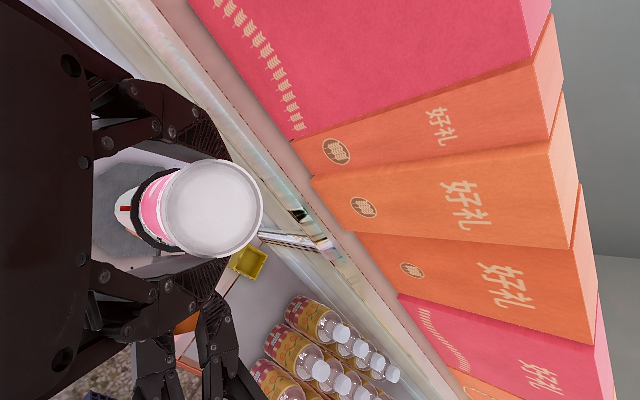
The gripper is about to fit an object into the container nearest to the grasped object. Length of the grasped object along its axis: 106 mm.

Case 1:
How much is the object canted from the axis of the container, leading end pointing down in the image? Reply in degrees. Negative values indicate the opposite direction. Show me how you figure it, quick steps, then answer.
Leading end at (178, 207)
50 mm back along its center line: (193, 207)
If it were straight, that would be at (194, 207)
The difference has a component of 0.5 px down in the image
At about 1.28 px/mm, that's 0.5 / 1.28 = 0.4 mm
Its rear end leans asin(0.4 / 50) = 0° that way
Answer: 0

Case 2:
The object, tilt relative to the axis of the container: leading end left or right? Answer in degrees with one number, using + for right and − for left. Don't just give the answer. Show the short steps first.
Leading end at (178, 207)
50 mm back along its center line: (193, 207)
If it were straight, that would be at (194, 207)
The difference has a component of 0.8 px left
At about 1.37 px/mm, that's 0.8 / 1.37 = 0.6 mm
Its rear end leans asin(0.6 / 50) = 1° that way, so its leading end points right
Answer: 1
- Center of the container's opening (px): (181, 210)
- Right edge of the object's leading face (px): (212, 207)
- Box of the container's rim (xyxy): [139, 174, 216, 245]
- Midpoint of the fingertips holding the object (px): (217, 208)
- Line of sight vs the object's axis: 12 degrees
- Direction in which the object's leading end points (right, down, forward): [-0.63, 0.02, 0.77]

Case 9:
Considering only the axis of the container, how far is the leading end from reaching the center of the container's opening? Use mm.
Hard to tell when looking along the axis: probably 0 to 26 mm. A side view would settle it.
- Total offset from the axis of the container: 3.8 mm
